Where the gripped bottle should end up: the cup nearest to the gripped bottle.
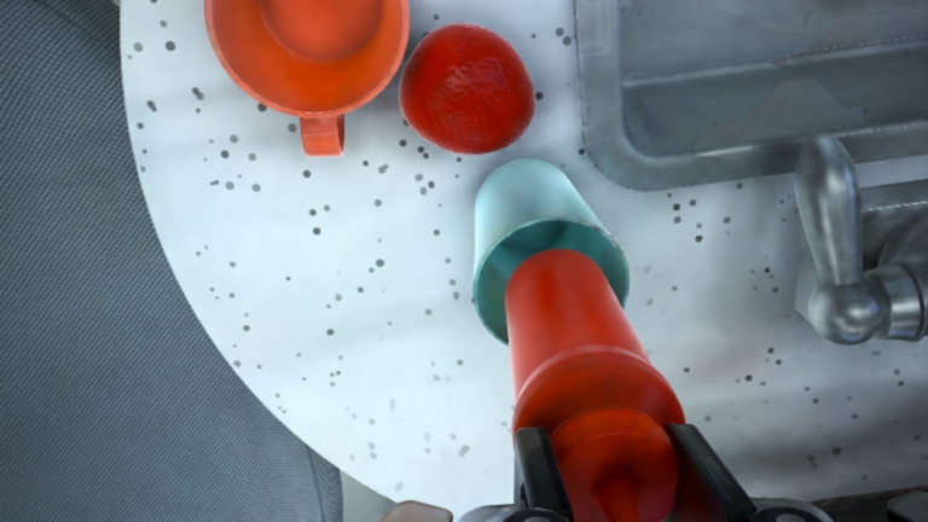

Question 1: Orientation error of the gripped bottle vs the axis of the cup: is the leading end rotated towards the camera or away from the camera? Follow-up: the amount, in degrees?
away, 4°
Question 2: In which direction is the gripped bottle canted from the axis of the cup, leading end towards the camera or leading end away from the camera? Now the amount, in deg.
away, 4°
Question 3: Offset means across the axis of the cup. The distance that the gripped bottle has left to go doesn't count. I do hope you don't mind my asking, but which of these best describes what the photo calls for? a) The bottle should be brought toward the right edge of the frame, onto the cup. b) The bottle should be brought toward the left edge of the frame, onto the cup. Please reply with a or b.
b
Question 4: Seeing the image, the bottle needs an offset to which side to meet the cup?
The left
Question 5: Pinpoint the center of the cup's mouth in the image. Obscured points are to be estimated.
(551, 289)
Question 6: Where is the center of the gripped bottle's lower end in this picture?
(555, 294)
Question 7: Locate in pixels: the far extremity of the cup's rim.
(571, 348)
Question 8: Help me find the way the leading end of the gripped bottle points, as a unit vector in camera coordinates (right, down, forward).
[-0.02, -0.39, 0.92]
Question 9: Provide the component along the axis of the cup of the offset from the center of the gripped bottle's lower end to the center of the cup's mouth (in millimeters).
3.6 mm
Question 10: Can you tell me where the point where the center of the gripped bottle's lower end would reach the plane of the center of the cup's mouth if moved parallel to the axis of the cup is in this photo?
(554, 288)
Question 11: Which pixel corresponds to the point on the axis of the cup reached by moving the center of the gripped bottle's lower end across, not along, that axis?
(553, 295)
